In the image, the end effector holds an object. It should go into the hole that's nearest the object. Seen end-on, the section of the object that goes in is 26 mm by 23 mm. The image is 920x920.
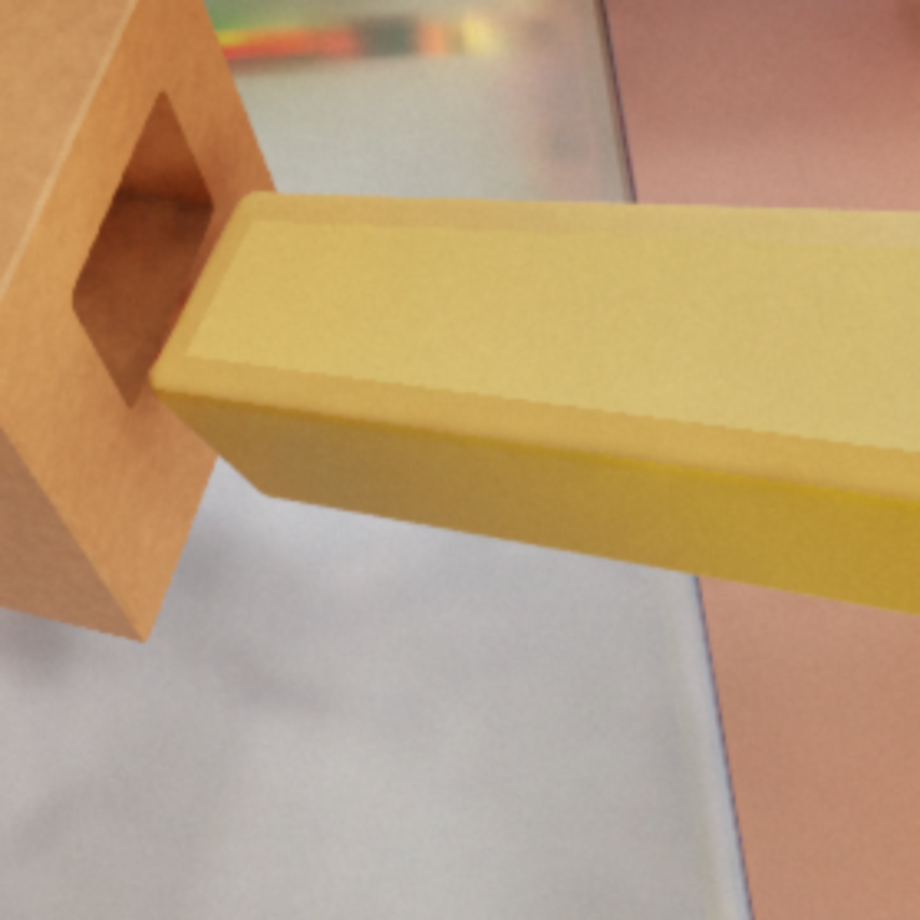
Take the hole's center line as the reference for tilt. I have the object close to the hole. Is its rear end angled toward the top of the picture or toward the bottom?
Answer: Top
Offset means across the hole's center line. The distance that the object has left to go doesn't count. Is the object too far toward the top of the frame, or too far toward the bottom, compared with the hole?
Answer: Too far toward the bottom
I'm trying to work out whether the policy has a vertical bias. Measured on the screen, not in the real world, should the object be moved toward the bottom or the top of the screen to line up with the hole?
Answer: Top
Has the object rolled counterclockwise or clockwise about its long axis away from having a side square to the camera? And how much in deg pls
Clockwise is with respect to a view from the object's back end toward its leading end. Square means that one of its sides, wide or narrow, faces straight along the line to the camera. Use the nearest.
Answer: 28° clockwise
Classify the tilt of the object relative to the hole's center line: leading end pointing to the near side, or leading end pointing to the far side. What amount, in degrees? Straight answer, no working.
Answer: 22° to the far side
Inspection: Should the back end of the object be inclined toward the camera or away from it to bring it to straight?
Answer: The back end should be inclined 22° away from the camera.
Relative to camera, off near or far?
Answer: Far
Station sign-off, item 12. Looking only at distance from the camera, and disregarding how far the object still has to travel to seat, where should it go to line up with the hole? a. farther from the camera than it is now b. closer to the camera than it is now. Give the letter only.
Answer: b
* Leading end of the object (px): (246, 344)
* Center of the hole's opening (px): (146, 250)
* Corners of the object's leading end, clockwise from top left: (235, 188), (346, 305), (258, 498), (135, 387)
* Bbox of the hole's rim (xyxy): [67, 83, 216, 414]
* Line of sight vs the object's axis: 48°
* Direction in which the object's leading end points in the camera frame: [-0.76, -0.01, 0.65]
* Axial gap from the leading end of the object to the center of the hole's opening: 12.4 mm
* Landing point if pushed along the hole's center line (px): (141, 323)
